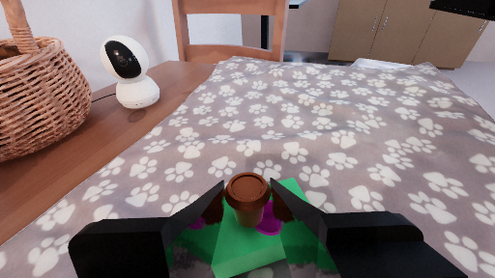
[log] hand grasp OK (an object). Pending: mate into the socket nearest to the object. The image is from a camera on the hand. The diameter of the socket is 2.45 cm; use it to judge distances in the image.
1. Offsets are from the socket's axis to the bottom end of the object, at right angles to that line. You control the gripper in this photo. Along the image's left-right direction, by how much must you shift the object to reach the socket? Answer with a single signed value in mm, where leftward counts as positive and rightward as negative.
-15.0 mm
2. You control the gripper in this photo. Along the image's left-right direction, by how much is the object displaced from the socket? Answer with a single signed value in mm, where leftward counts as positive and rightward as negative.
+15.0 mm
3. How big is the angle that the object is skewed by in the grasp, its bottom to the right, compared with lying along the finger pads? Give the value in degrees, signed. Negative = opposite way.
0
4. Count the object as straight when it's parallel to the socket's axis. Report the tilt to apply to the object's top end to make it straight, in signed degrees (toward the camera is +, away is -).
+6°
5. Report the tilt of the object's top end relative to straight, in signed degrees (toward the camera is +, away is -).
-6°
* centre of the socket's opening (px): [269, 216]
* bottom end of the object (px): [249, 216]
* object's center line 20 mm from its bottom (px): [248, 198]
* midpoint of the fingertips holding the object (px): [247, 186]
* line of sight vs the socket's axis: 30°
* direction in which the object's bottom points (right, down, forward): [0.05, 0.84, 0.55]
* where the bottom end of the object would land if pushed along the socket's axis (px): [249, 218]
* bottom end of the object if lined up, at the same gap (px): [269, 214]
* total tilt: 6°
